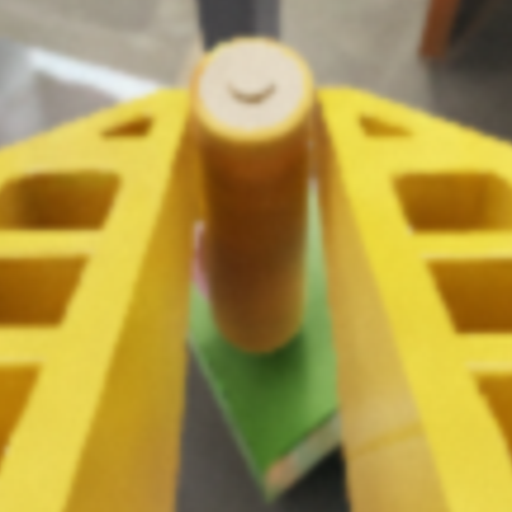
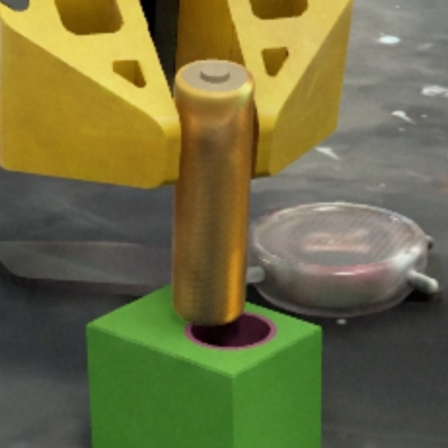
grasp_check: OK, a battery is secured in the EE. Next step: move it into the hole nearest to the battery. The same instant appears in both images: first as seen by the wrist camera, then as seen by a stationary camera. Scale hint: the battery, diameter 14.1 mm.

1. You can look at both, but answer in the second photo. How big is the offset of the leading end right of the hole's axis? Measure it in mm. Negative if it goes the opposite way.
-4.1

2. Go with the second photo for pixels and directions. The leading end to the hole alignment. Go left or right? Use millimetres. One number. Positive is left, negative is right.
-4.1

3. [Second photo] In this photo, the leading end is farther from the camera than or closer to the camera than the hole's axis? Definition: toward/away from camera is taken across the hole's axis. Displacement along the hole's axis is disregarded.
farther

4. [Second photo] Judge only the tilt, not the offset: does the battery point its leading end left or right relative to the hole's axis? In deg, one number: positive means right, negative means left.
-2

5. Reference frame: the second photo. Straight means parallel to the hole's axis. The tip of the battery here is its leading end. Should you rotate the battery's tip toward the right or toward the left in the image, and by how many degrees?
Toward the right, 2°

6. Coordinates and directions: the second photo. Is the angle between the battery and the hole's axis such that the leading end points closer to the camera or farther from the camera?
farther

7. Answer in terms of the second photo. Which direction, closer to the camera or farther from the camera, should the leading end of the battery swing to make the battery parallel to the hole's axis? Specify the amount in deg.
closer, 10°
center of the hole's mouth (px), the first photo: (244, 251)
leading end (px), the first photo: (257, 301)
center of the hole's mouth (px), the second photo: (230, 330)
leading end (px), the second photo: (208, 306)
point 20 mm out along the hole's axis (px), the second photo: (229, 231)
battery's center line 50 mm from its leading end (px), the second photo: (215, 71)
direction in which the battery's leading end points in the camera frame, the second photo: [-0.05, 0.80, 0.60]
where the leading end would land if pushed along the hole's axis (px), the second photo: (208, 316)
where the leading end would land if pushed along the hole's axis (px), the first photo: (257, 305)

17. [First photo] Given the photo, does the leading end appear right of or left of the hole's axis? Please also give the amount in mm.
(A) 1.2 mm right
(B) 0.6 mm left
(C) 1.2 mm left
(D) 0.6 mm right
A
